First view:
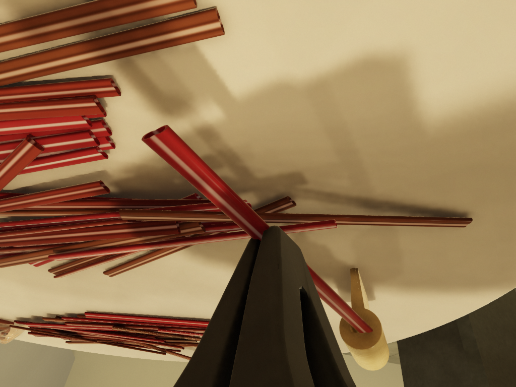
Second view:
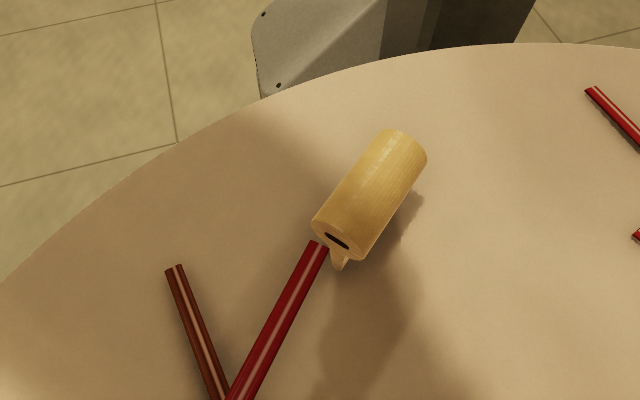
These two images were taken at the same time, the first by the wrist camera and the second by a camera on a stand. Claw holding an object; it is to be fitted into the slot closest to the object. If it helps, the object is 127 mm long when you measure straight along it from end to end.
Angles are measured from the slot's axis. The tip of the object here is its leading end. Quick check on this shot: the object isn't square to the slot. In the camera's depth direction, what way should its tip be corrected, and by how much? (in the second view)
Toward the camera, 4°

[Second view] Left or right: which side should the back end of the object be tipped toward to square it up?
Left

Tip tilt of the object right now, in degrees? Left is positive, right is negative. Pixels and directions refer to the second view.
+8°

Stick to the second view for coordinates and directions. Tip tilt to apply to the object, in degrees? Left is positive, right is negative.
-8°

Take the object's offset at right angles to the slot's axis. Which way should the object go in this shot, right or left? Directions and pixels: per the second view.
It should go right.

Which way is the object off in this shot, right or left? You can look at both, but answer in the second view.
It's off to the left.

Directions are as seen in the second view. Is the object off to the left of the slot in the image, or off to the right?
It's off to the left.

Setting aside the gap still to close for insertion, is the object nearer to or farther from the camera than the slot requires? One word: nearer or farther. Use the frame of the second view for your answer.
nearer
